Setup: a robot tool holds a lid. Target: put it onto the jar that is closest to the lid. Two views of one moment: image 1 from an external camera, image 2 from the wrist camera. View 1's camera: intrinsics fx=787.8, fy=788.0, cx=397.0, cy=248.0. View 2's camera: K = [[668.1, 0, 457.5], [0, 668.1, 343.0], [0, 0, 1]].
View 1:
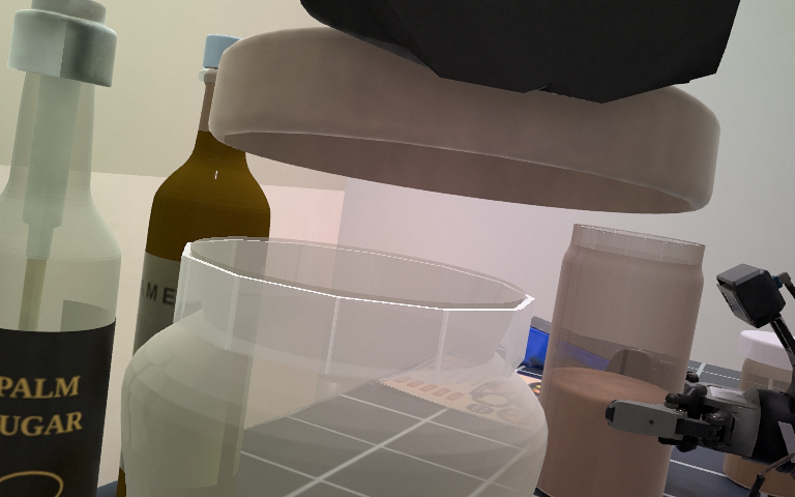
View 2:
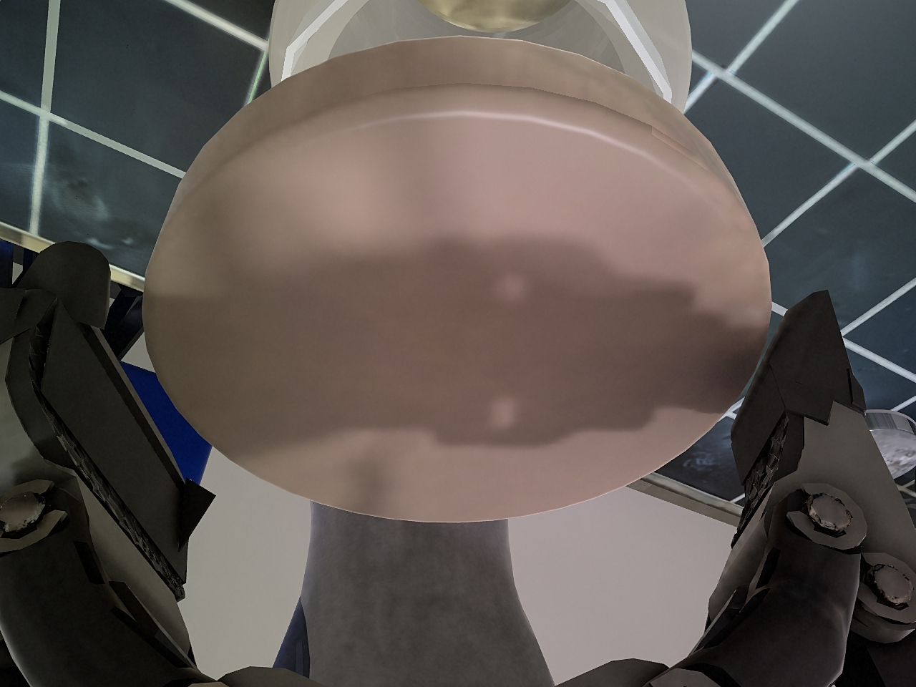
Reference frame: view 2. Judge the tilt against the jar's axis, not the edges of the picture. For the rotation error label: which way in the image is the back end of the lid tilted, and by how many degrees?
Right, 5.2°
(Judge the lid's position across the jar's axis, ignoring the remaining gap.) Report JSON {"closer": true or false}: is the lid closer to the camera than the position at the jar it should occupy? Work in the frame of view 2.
{"closer": false}
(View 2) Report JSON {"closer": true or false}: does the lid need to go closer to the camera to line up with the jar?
{"closer": true}
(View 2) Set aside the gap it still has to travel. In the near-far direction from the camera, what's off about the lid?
It's too far from the camera.
